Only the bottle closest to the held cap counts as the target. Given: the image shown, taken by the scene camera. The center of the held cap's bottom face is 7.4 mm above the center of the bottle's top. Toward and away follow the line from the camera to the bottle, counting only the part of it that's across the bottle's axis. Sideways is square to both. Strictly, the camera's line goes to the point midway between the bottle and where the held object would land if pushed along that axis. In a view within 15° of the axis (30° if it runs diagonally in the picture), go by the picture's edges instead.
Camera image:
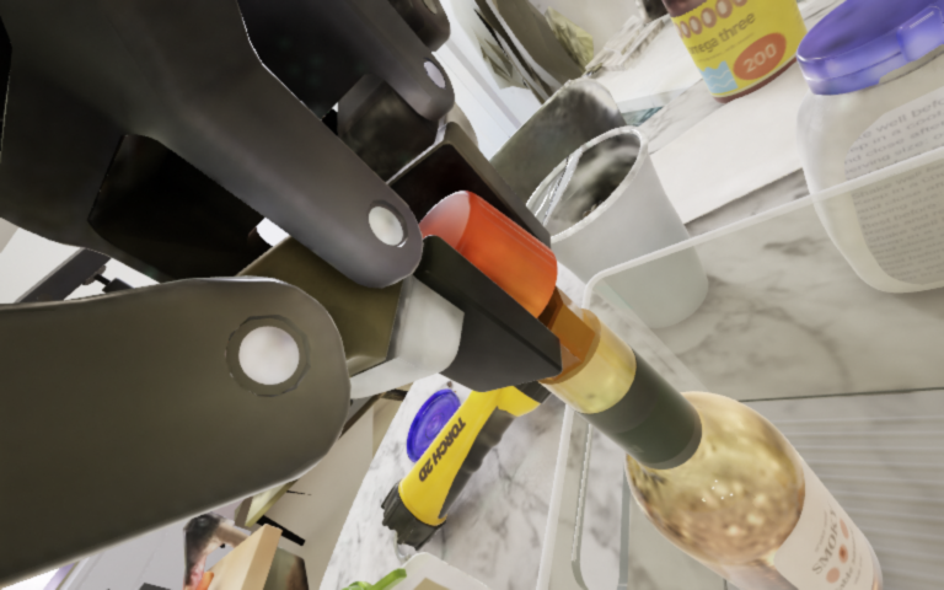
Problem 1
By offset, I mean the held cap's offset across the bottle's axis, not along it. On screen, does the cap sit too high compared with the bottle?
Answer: Yes

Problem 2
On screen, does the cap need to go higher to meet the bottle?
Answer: No

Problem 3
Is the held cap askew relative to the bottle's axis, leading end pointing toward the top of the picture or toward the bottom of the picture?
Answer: up

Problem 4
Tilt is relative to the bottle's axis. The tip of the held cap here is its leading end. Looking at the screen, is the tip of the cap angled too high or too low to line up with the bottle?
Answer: Too high

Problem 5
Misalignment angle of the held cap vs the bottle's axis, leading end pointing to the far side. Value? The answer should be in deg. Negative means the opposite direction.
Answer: 8

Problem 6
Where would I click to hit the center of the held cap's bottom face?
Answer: (512, 291)

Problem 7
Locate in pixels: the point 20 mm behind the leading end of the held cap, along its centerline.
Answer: (442, 238)

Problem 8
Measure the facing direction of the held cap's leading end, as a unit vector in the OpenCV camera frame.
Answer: [0.70, 0.48, 0.53]

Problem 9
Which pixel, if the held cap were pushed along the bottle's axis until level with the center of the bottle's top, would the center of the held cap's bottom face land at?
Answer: (534, 311)

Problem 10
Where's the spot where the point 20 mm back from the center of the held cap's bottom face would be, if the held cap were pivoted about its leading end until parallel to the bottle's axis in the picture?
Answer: (442, 229)

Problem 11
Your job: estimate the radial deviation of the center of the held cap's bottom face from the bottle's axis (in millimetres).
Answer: 2 mm
